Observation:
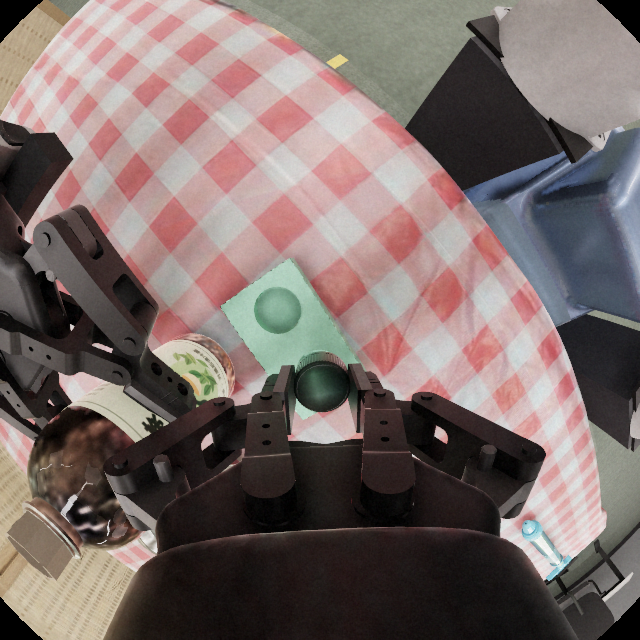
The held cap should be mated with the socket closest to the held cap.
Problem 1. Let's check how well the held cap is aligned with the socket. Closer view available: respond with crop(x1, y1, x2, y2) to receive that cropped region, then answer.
crop(270, 280, 390, 400)
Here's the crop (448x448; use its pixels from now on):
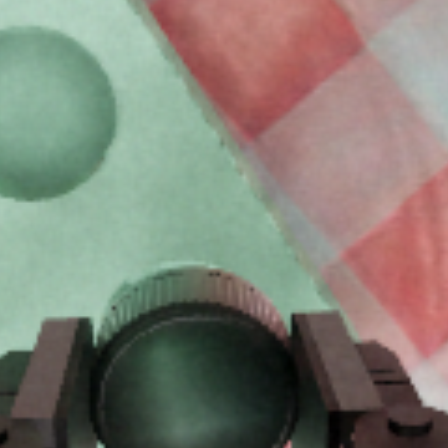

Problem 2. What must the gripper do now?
Shift the held cap 1.5 mm left and 9.4 mm farther from the camera. Then guide it straight in.
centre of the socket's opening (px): (183, 340)
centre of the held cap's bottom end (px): (192, 358)
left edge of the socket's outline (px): (98, 341)
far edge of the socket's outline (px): (184, 416)
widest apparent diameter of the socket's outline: 170 px
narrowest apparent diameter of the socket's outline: 156 px
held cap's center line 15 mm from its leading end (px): (194, 399)
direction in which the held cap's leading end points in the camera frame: [-0.01, -0.19, 0.98]
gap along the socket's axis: 29.8 mm
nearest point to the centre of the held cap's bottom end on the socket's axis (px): (183, 414)
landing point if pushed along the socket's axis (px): (191, 291)
